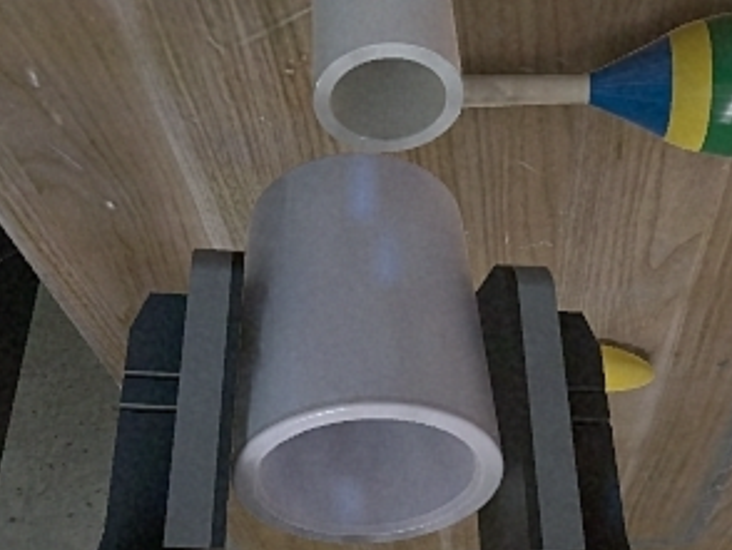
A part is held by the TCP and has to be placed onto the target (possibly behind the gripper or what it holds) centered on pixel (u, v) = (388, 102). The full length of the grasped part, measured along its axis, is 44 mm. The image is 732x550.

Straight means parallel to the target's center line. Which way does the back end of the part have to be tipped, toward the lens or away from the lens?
Away from the lens
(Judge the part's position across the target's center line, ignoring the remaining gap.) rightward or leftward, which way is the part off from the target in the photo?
leftward
